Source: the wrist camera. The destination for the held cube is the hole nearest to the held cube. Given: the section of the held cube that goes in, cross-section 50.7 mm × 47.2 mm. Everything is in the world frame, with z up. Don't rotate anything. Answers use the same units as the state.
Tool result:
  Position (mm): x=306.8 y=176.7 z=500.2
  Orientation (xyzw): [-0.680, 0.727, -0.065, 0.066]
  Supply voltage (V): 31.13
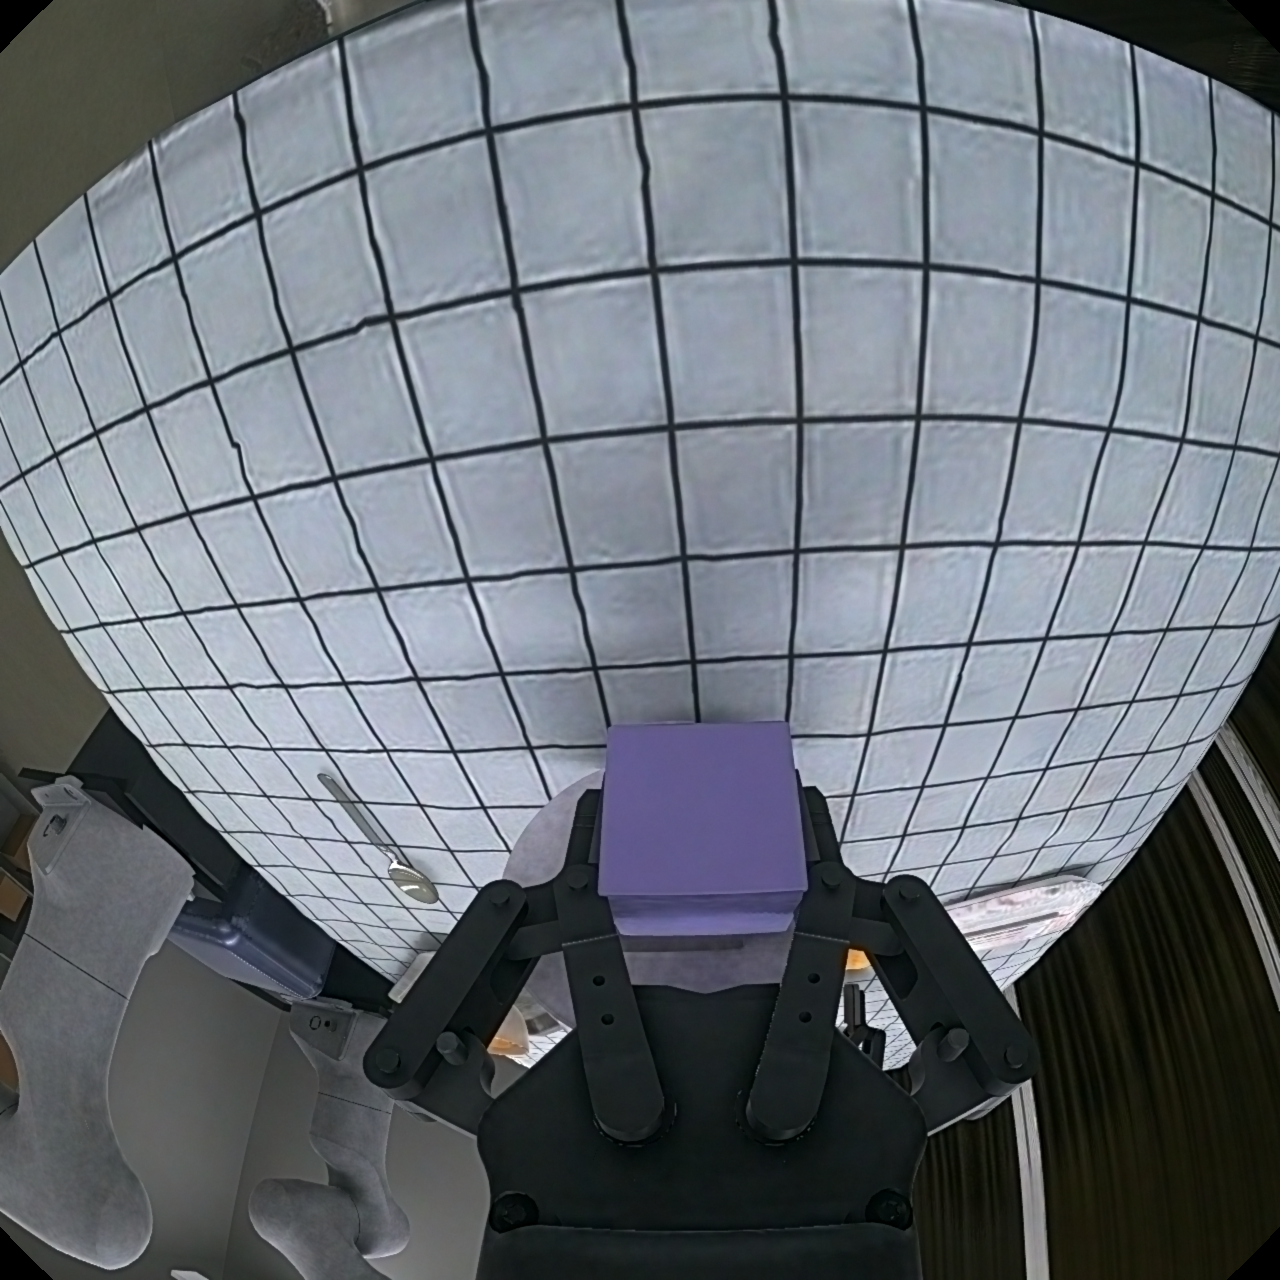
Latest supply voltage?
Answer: 31.13 V
